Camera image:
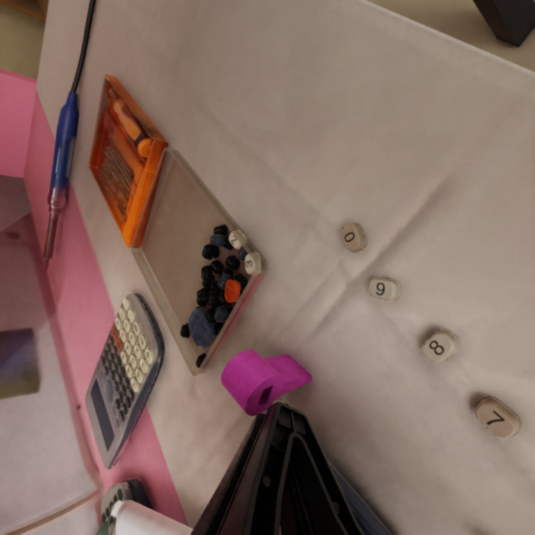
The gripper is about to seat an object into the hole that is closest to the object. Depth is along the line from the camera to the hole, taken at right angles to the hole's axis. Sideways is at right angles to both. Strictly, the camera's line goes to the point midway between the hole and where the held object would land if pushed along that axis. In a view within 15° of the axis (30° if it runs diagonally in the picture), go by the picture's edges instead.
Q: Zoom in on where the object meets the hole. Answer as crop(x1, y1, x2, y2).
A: crop(220, 350, 320, 450)
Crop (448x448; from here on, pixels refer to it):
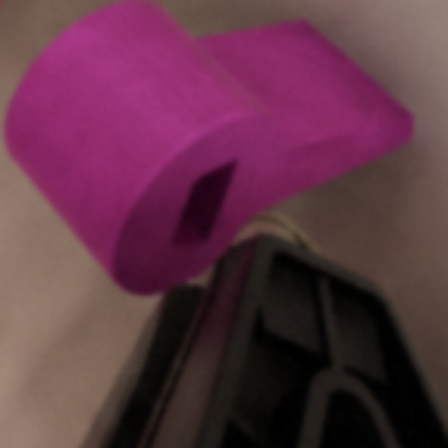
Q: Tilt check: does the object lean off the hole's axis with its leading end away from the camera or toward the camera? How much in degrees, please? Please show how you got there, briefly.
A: If it were straight, the object would be seen about 63° from end-on
It's seen about 84° from end-on
Its rear end leans 84 - 63 = 21° away from the camera, so its leading end points toward the camera
=> Toward, 21°
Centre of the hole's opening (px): (202, 206)
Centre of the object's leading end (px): (231, 235)
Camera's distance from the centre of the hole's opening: 14.5 cm
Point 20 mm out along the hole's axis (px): (361, 380)
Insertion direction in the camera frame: [-0.62, -0.44, 0.65]
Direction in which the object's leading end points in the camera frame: [-0.68, -0.64, 0.36]
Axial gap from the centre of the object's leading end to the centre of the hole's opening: 4.8 mm
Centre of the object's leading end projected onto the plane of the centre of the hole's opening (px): (196, 197)
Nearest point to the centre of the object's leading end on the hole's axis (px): (238, 245)
